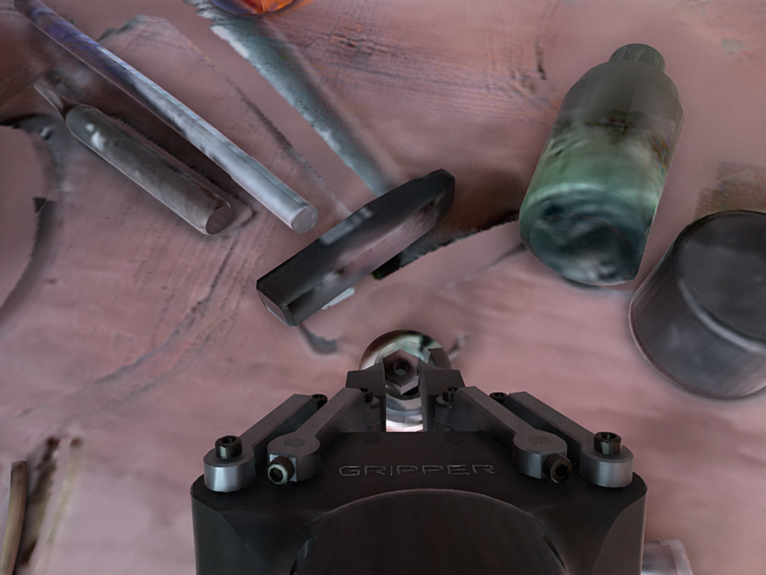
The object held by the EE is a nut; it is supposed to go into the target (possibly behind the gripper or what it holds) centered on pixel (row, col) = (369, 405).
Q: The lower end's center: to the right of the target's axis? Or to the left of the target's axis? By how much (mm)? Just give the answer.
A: 2 mm left

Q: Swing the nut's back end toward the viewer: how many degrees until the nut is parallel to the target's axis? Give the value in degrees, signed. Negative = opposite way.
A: 0

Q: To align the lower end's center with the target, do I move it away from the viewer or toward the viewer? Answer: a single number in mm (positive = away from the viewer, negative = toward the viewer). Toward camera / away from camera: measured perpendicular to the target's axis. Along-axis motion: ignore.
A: 3

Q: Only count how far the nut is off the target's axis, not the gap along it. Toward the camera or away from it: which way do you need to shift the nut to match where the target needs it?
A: Away

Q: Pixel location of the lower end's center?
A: (400, 376)

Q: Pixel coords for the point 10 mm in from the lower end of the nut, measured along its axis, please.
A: (400, 366)

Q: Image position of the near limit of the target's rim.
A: (404, 400)

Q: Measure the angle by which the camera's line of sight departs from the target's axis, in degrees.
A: 22

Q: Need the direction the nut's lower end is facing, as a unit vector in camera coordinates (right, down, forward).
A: [0.01, 0.51, 0.86]

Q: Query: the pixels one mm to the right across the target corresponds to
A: 2.5

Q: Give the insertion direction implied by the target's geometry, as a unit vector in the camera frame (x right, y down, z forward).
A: [0.01, 0.51, 0.86]

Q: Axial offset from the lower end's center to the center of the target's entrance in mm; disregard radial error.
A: 0 mm

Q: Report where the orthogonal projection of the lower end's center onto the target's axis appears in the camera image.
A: (405, 369)

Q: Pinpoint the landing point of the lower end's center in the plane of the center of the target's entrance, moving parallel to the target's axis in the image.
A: (400, 376)
